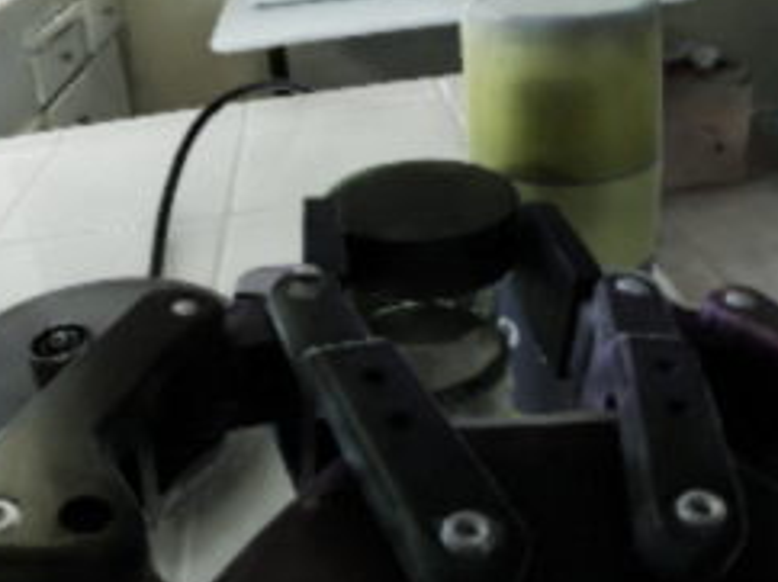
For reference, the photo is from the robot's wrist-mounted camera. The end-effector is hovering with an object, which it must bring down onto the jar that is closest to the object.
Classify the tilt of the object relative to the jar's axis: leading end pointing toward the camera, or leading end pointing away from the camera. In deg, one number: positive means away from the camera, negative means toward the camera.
-1

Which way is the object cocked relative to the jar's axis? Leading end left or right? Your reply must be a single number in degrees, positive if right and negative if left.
-1

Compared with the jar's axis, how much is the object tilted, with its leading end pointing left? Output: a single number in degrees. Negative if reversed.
1
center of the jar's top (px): (419, 301)
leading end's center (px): (422, 252)
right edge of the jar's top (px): (501, 294)
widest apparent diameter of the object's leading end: 195 px
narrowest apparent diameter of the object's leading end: 93 px
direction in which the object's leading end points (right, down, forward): [0.11, 0.91, 0.40]
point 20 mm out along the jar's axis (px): (413, 225)
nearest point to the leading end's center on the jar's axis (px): (415, 257)
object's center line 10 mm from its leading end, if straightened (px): (419, 213)
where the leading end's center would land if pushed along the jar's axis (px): (425, 297)
